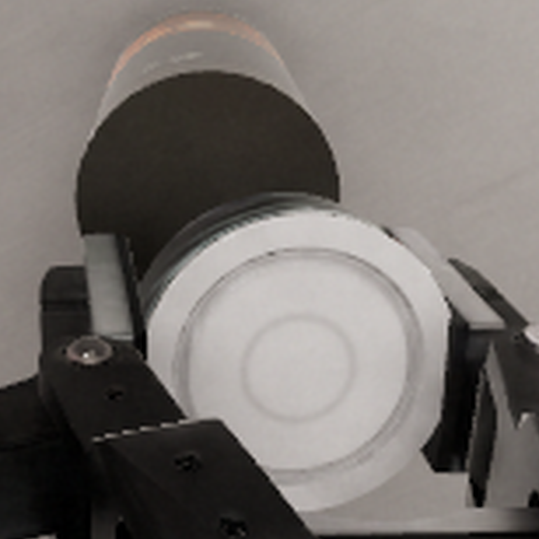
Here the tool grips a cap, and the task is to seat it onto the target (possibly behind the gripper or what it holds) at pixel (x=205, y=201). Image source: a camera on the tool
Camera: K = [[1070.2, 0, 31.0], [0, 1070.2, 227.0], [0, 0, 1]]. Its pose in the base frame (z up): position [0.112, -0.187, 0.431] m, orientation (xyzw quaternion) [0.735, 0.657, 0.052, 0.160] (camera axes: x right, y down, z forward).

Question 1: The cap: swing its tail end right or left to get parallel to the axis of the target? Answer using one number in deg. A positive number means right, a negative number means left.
-10
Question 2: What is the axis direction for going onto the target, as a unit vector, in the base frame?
[0.00, 0.00, -1.00]
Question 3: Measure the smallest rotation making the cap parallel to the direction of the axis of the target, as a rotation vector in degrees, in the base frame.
[9, 3, 0]
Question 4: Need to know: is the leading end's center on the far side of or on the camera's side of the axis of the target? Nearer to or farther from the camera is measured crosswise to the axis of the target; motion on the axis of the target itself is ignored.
far side
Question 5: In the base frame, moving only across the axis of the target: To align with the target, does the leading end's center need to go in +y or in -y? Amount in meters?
0.0078 m -y
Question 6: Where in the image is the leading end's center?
(274, 335)
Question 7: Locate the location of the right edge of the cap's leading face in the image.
(418, 308)
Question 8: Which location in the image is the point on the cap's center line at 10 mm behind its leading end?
(292, 361)
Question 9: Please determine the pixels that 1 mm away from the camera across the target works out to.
6.3
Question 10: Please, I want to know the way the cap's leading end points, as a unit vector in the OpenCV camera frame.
[-0.02, -0.24, 0.97]
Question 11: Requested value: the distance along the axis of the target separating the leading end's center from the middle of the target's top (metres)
0.0200
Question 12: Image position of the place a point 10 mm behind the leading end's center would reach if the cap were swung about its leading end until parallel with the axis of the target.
(280, 365)
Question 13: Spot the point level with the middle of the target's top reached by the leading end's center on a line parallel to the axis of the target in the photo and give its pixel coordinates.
(263, 284)
